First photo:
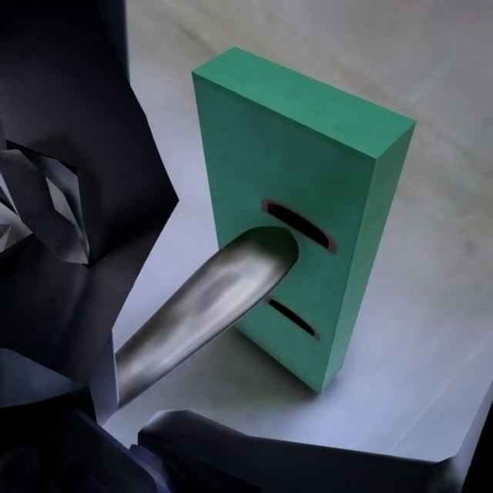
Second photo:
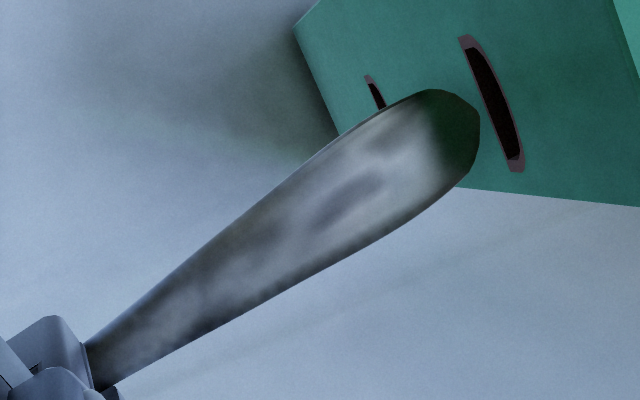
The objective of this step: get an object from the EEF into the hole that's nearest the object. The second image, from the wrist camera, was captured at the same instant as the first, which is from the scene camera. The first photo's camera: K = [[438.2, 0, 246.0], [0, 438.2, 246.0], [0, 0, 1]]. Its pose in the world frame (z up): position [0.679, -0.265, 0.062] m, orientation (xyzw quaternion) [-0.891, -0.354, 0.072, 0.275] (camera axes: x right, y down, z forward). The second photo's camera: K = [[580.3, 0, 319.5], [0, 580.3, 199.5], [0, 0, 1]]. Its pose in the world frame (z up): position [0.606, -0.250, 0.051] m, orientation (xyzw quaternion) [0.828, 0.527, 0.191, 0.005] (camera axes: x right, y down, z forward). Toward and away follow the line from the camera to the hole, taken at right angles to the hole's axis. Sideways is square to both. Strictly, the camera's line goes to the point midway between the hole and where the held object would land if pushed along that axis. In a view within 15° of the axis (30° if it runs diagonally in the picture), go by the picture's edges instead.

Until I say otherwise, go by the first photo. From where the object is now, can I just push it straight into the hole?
Not yet. Tilt the object's tail end 9° further from the camera, pivoting on its leading end. Then guide it straight in.
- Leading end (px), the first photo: [286, 230]
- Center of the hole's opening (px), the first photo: [297, 222]
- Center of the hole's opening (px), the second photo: [496, 104]
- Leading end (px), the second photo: [475, 113]
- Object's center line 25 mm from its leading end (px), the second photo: [380, 176]
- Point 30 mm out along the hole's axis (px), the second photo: [369, 168]
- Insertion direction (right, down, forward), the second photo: [0.87, -0.44, 0.19]
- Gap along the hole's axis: 5 mm
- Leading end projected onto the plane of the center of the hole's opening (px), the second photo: [496, 102]
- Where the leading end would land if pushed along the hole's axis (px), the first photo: [296, 220]
